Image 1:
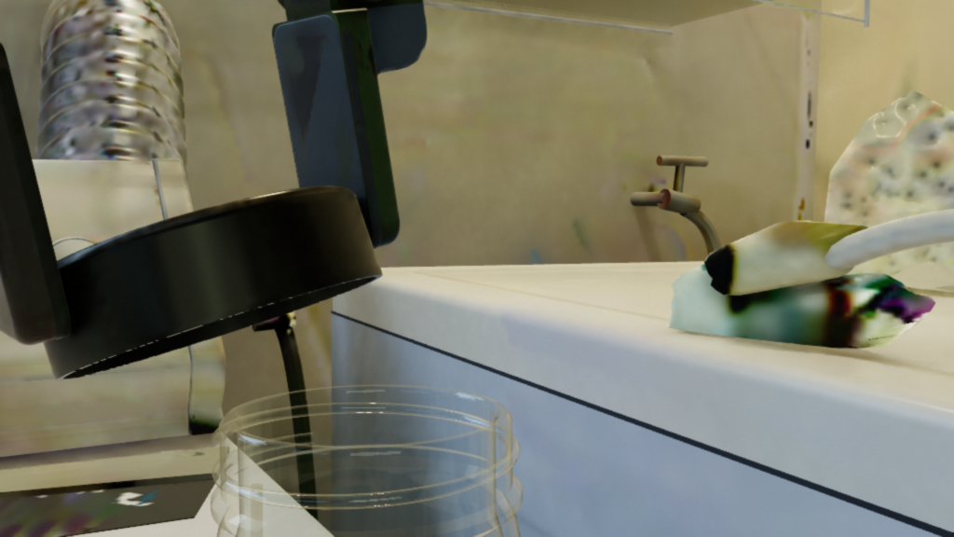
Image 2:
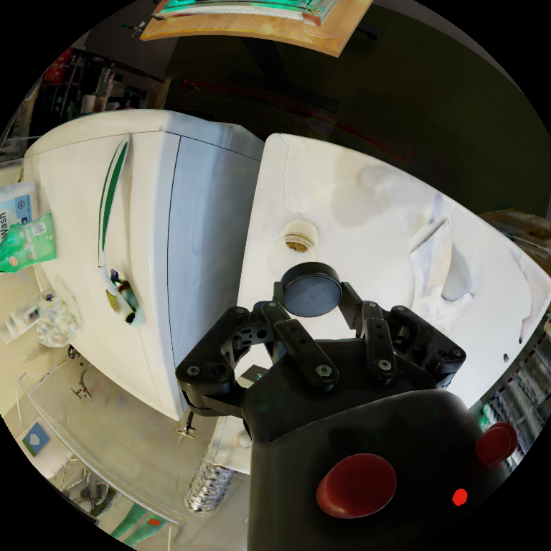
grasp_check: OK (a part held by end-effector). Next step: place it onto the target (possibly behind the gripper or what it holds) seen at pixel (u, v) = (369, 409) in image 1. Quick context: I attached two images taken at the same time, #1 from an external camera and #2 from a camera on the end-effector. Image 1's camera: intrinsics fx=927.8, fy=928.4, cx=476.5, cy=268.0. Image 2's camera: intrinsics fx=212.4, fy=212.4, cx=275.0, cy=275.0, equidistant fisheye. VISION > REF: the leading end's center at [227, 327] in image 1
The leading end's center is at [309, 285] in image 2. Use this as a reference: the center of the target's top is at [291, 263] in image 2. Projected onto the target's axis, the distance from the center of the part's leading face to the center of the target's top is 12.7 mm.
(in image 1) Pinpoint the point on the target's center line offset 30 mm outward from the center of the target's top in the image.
[370, 216]
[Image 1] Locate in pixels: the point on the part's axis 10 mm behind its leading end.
[207, 265]
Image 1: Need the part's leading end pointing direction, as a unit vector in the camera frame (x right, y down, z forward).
[0.32, 0.95, -0.03]
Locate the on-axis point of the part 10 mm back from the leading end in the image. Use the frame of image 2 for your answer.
[311, 294]
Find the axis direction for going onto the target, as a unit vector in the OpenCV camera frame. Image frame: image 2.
[0.21, -0.39, 0.90]
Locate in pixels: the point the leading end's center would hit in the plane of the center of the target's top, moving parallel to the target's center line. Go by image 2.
[310, 279]
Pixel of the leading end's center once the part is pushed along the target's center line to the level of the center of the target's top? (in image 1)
[227, 409]
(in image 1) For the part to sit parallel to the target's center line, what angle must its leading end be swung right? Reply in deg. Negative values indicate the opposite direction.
-18
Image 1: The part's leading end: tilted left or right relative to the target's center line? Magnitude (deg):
Right, 18°
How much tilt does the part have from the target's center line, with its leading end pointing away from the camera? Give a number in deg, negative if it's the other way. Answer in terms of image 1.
-9
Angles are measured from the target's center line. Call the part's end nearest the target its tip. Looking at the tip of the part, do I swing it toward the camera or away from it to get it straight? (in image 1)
Away
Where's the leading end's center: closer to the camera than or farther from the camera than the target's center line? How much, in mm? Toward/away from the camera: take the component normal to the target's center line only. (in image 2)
Farther, 10.1 mm
